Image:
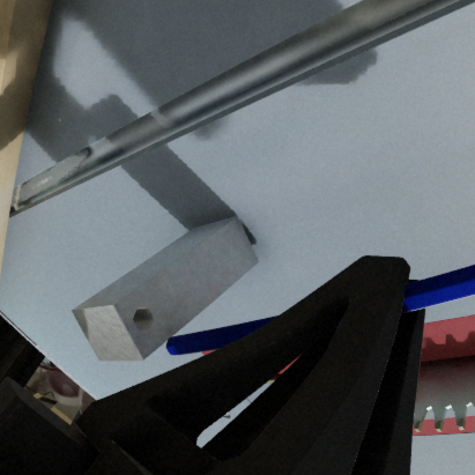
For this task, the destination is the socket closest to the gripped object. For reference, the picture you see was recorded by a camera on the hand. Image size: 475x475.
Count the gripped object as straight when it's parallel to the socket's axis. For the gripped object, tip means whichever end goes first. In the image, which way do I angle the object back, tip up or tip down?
Tip up
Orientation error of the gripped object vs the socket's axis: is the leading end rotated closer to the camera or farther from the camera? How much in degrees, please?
Farther, 1 deg
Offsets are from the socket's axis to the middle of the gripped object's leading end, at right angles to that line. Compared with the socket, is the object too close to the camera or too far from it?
Too far
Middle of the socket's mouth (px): [143, 319]
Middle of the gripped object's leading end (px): [171, 346]
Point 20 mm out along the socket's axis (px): [184, 314]
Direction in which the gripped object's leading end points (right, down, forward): [-0.68, 0.36, 0.64]
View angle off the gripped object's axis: 39 deg
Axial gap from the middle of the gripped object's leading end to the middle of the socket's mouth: 7 mm
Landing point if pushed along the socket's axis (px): [156, 347]
